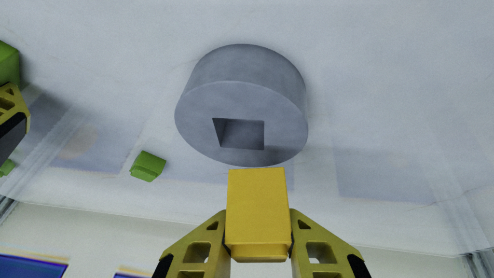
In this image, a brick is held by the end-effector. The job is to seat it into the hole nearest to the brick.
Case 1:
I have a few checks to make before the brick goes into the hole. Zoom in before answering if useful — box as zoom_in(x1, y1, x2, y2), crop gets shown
zoom_in(140, 28, 390, 278)
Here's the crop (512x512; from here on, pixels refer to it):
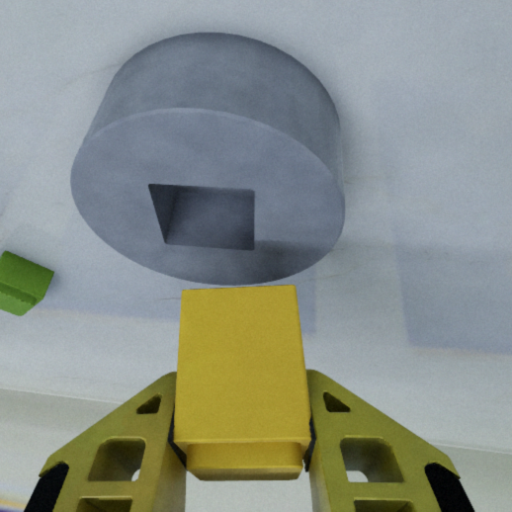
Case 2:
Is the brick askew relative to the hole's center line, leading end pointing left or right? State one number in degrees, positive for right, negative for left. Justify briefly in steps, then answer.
Leading end at (241, 311)
30 mm back along its center line: (244, 416)
If it were straight, that would be at (229, 415)
The difference has a component of 14.9 px right
At about 3.8 px/mm, that's 14.9 / 3.8 = 3.9 mm
Its rear end leans asin(3.9 / 30) = 7° that way, so its leading end points left
Final answer: -7
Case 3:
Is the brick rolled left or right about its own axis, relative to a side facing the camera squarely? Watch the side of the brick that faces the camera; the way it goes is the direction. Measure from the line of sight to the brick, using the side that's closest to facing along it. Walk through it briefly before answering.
Across its leading end, its midline runs from (189, 313) to (293, 309)
Square to the camera, that would run from (189, 312) to (293, 309)
So it's rolled about 2° left
Final answer: left
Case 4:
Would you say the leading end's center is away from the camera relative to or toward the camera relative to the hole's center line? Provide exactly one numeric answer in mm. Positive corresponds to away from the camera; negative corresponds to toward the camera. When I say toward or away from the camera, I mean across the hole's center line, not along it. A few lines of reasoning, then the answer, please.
Leading end at (241, 311), hole at (205, 219)
Gap along the axis ≈ 29.1 mm
Pushed straight in, it lands at (249, 234)
Its miss has a component of 7.7 px away from the camera
Scale that way ≈ 1.73 px/mm
Offset = 7.7 / 1.73 = 4.5 mm
Final answer: +4.5
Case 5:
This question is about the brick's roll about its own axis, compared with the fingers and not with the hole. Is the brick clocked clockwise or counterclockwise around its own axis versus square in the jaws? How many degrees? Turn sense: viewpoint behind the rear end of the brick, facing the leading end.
1° counterclockwise
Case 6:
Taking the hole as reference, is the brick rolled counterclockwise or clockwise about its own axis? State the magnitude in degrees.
2° counterclockwise
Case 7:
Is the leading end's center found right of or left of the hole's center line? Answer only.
right
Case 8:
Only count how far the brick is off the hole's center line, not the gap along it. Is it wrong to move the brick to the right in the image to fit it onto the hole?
Yes
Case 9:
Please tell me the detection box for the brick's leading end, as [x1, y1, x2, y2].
[180, 283, 296, 333]
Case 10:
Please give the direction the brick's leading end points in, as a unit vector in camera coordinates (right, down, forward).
[0.00, -0.81, 0.59]
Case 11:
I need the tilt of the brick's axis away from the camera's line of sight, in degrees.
65
